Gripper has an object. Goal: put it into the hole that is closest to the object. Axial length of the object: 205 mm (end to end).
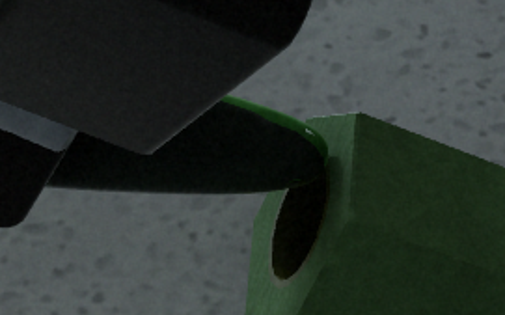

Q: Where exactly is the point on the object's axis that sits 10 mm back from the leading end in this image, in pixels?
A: (261, 149)
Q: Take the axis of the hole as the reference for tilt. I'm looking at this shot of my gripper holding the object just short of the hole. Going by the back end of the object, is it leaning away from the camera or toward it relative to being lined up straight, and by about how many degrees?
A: Away from the camera, 11.1°
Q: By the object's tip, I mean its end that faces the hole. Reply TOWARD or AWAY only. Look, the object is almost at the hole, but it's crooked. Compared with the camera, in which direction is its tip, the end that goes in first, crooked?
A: TOWARD
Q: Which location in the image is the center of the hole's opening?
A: (298, 219)
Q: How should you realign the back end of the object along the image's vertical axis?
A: Tilt it up
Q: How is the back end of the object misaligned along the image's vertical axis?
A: Tilted down
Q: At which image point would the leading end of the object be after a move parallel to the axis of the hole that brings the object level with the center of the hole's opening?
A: (331, 159)
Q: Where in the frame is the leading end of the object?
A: (328, 158)
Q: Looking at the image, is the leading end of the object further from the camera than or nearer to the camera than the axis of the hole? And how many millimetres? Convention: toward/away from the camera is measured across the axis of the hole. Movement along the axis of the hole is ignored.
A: 4.2 mm nearer
